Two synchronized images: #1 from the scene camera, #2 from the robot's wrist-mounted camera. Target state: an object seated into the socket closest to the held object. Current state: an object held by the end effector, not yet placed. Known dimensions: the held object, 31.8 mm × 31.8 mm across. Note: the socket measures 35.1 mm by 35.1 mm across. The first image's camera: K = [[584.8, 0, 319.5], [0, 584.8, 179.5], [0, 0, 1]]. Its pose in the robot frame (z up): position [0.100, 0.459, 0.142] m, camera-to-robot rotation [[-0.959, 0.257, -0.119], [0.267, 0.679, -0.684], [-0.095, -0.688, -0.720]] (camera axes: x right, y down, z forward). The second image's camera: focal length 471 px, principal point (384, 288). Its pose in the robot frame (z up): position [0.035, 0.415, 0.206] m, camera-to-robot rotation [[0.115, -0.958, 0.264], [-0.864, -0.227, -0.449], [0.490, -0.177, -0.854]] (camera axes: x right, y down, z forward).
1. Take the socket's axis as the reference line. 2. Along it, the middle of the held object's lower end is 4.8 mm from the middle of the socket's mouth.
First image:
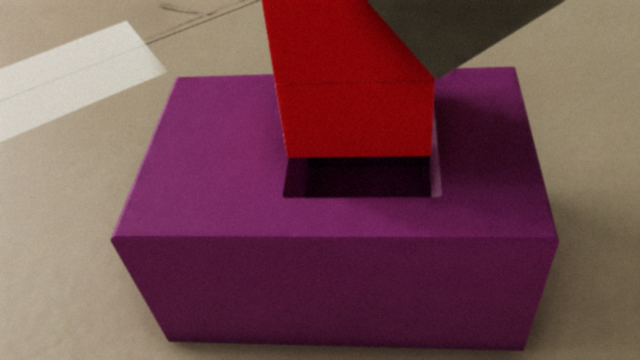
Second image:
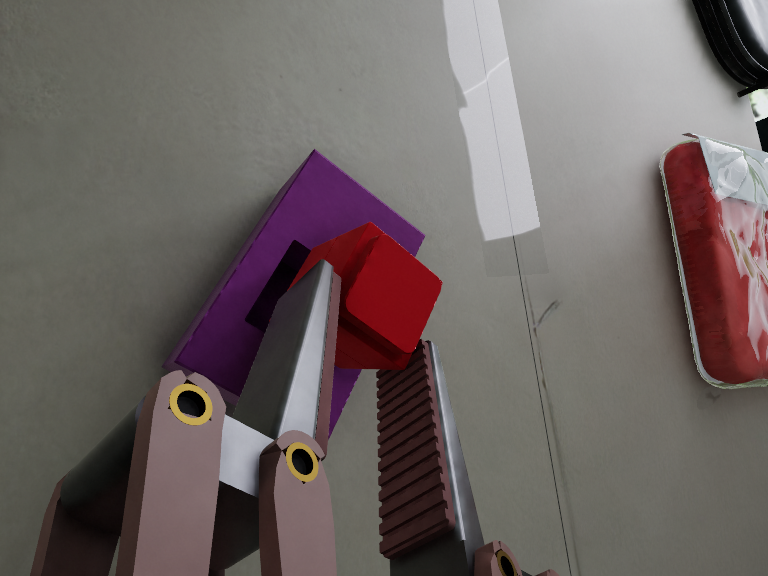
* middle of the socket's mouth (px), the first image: (363, 142)
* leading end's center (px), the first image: (360, 115)
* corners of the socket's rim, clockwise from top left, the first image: (298, 98), (433, 95), (442, 197), (282, 197)
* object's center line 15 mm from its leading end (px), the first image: (357, 59)
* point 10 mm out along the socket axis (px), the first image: (361, 110)
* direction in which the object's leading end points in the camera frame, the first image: [0.09, 0.75, 0.66]
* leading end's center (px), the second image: (327, 308)
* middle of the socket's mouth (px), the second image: (311, 304)
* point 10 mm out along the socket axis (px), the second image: (321, 300)
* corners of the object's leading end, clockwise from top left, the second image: (313, 246), (377, 296), (341, 369), (268, 322)
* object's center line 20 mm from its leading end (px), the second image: (355, 302)
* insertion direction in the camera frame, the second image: [-0.49, 0.18, 0.85]
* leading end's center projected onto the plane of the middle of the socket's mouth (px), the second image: (322, 309)
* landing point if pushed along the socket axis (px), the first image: (361, 130)
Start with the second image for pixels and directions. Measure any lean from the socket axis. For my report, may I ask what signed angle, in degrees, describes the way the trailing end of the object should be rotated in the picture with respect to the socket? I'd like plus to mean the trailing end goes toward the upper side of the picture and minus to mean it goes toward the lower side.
+3.9°
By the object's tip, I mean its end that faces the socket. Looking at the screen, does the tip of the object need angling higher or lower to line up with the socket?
Lower
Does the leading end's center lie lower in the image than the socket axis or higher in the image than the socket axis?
lower
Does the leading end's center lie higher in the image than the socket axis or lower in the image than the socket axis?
lower
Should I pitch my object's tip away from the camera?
Yes.
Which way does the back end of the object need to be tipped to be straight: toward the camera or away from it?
The back end needs to be tipped toward the camera.
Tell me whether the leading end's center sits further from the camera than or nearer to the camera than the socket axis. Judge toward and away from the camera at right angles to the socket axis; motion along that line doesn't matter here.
further
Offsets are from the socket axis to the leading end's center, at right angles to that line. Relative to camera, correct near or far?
Near
